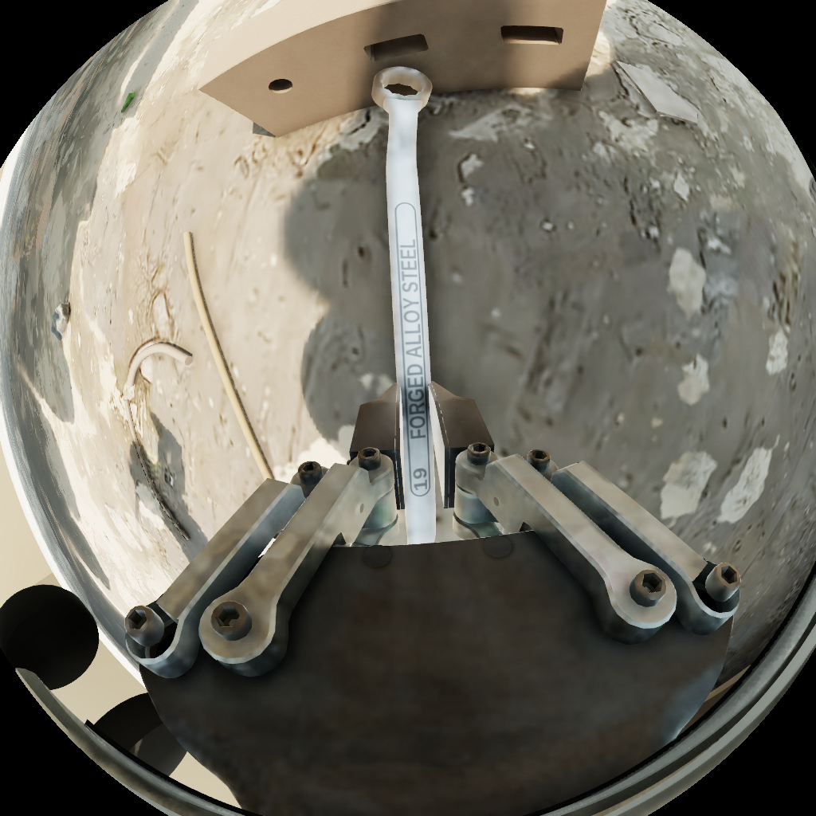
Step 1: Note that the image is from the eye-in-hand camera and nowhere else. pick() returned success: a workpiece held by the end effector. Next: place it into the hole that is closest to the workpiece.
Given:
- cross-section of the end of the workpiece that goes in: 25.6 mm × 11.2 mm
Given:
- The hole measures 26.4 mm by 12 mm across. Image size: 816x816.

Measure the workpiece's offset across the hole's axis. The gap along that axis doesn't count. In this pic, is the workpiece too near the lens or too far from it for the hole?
Too far

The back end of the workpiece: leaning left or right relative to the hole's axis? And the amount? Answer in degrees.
left, 0.4°

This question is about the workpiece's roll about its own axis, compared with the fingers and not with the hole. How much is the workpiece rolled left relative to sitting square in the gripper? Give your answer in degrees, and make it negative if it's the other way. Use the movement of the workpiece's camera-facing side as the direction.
-9.6

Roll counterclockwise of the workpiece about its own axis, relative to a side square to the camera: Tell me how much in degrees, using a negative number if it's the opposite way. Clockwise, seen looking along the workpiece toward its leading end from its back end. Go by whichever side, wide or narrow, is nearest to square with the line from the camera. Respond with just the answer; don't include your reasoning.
-11.7

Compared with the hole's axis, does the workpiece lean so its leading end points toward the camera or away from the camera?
away

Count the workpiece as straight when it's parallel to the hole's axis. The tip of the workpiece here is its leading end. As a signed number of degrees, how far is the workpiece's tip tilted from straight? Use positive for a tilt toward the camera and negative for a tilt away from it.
-4.3°

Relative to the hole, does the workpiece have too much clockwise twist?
Yes.

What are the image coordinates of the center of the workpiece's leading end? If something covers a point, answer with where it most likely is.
[400, 73]

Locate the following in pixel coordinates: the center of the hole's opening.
[396, 47]

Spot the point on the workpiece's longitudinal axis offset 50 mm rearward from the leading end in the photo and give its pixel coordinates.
[405, 147]

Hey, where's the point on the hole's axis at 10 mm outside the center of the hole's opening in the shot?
[397, 60]

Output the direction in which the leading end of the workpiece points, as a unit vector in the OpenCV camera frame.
[-0.05, -0.98, -0.17]

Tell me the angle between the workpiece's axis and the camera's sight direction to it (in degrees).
41.0°

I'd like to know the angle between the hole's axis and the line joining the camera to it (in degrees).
40.8°

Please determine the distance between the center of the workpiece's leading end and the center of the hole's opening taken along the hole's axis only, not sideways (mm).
5.1 mm

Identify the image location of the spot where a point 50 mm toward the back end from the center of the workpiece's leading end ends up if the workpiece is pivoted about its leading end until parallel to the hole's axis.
[406, 152]

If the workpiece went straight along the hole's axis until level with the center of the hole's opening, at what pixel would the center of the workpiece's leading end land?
[399, 66]
